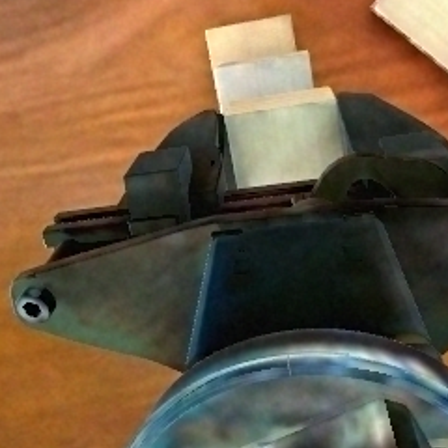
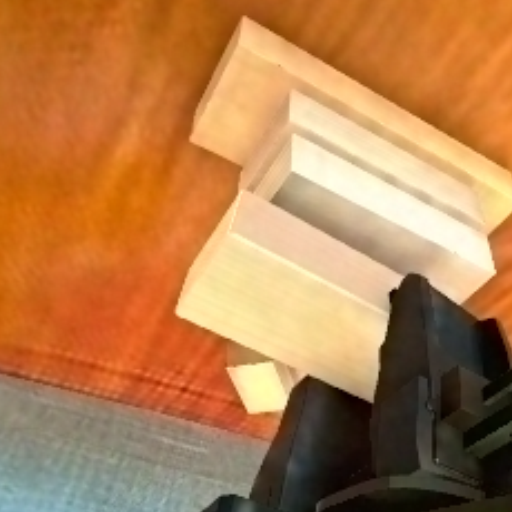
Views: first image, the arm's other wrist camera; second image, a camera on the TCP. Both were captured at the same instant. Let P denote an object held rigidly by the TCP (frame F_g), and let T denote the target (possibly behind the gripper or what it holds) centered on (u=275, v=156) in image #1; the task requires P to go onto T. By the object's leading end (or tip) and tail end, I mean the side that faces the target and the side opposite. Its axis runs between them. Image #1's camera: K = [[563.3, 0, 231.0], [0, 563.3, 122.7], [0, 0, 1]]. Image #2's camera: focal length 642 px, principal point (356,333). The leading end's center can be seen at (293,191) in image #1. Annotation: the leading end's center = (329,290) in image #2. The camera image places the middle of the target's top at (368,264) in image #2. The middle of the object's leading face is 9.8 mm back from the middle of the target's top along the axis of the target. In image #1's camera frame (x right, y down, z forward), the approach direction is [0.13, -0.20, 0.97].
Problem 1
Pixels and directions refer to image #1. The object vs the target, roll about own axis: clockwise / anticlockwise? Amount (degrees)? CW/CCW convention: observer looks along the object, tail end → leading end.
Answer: 0 deg

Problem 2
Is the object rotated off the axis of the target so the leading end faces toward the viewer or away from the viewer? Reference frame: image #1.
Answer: Toward

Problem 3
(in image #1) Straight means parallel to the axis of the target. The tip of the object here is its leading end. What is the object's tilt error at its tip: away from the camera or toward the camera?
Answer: The tip is off by 5° toward the camera.

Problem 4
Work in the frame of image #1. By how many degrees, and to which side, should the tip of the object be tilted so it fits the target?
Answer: 4° to the right

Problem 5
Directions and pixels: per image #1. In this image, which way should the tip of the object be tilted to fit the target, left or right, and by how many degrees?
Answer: Right, 4 degrees

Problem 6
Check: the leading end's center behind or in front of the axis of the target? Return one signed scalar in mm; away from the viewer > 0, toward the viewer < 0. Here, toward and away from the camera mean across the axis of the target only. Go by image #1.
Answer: 7

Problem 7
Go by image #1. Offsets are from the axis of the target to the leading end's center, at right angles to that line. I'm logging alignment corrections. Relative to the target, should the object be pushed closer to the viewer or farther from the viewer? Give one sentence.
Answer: It should be pushed closer to the viewer.
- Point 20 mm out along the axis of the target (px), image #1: (272,174)
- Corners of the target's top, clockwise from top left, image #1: (213,67), (309,51), (336,242), (244,251)
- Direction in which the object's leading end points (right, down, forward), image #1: [0.06, -0.29, 0.95]
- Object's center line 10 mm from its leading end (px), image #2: (325,320)
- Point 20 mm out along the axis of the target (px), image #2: (373,324)
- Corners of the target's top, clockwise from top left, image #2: (291,168), (498,273), (426,336), (231,255)
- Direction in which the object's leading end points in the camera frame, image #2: [0.07, -0.75, 0.66]
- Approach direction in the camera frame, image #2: [-0.04, -0.76, 0.64]
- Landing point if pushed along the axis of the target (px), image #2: (329,262)
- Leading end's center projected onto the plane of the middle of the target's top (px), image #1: (294,181)
